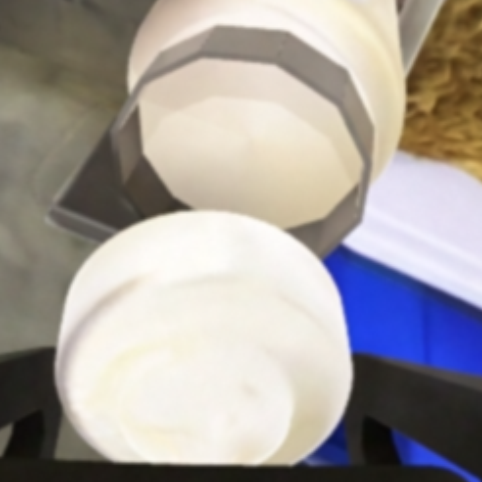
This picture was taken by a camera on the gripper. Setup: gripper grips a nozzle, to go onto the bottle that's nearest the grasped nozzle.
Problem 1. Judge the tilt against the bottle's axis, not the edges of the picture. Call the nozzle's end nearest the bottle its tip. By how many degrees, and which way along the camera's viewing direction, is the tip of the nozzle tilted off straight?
7.1° away from the camera
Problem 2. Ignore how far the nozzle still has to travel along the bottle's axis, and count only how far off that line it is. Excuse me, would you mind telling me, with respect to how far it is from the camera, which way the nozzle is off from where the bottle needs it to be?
Too far from the camera
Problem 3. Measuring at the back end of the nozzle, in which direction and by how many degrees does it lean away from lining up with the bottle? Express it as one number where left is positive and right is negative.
-12.8°
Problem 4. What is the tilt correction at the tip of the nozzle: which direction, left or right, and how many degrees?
Right, 12.8°
